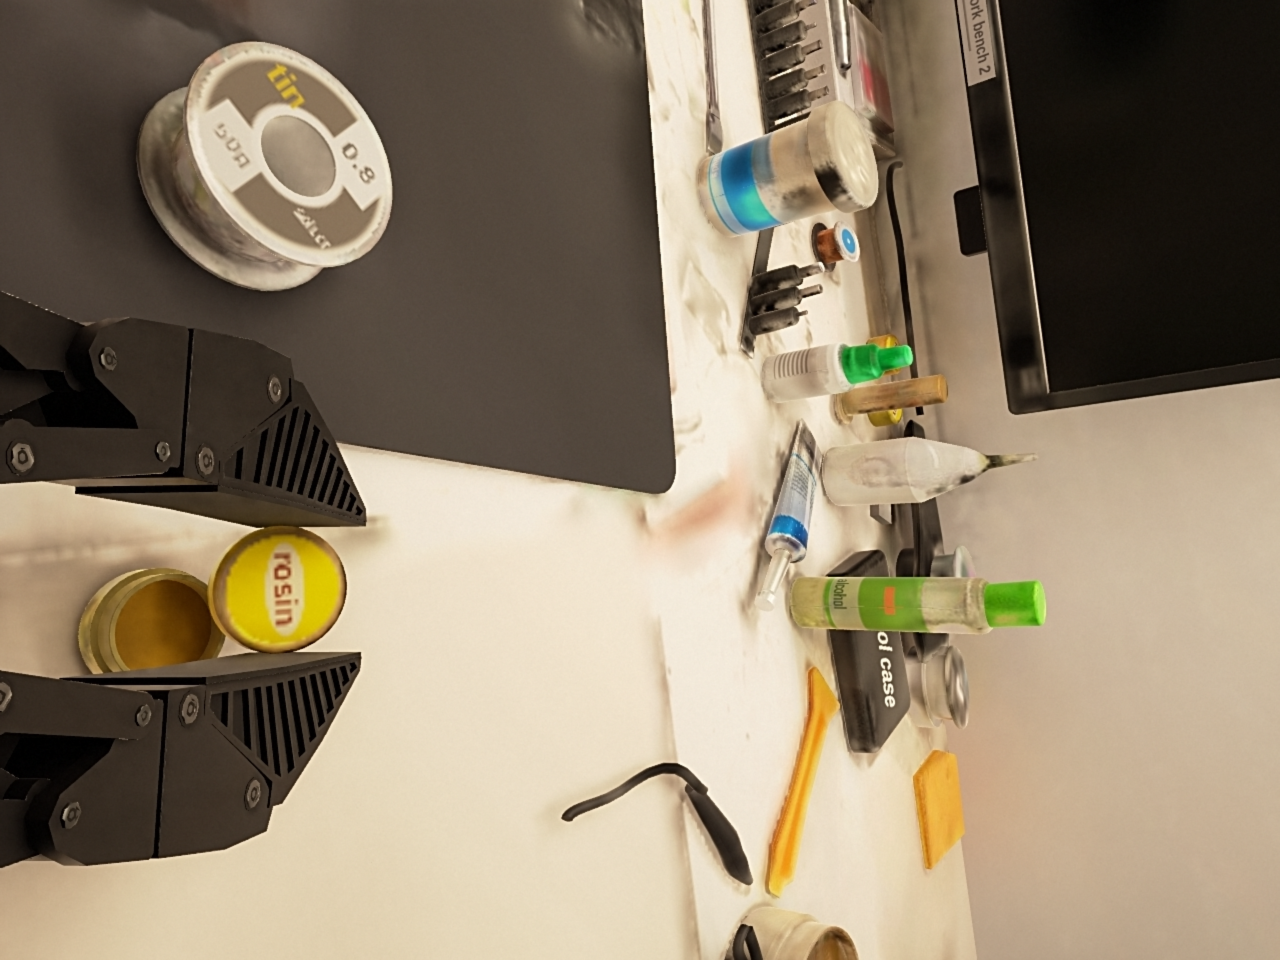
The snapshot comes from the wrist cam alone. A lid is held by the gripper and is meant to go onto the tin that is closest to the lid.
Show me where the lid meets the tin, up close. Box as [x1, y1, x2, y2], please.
[50, 490, 410, 850]
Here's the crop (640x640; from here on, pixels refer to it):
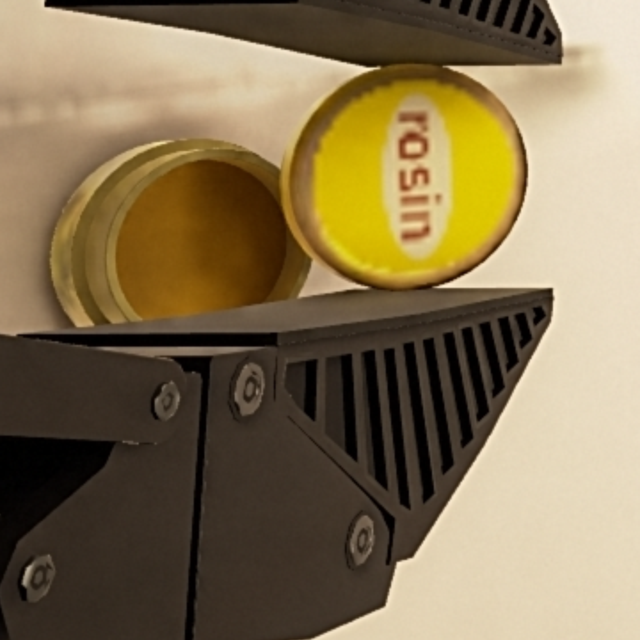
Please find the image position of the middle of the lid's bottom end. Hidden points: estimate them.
(401, 176)
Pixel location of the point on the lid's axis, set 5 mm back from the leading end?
(410, 176)
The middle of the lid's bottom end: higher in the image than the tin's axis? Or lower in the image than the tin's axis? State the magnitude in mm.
Higher, 9.0 mm
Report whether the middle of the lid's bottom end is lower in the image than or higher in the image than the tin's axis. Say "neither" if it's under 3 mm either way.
Higher
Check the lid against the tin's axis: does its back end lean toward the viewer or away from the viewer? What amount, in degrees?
Toward, 17 degrees
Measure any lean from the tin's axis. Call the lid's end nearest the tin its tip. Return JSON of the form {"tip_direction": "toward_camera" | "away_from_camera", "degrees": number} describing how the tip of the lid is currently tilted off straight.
{"tip_direction": "away_from_camera", "degrees": 17}
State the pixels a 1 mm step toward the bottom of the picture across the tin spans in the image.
7.6
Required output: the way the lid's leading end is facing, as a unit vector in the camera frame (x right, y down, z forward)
[-0.58, 0.12, 0.81]
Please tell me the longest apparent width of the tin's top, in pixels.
215 px
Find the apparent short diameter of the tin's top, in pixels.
194 px
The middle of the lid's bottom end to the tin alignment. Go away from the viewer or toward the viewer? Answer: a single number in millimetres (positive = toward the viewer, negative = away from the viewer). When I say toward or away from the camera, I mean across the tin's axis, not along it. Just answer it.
16.0
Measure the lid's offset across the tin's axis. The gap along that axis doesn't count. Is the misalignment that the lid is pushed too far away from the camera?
Yes
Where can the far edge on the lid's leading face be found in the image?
(514, 175)
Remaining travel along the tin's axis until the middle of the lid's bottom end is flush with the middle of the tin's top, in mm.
17.8 mm
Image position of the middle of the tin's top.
(215, 248)
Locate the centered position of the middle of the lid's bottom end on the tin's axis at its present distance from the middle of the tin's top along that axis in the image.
(279, 248)
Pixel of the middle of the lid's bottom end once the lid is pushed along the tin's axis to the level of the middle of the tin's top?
(336, 180)
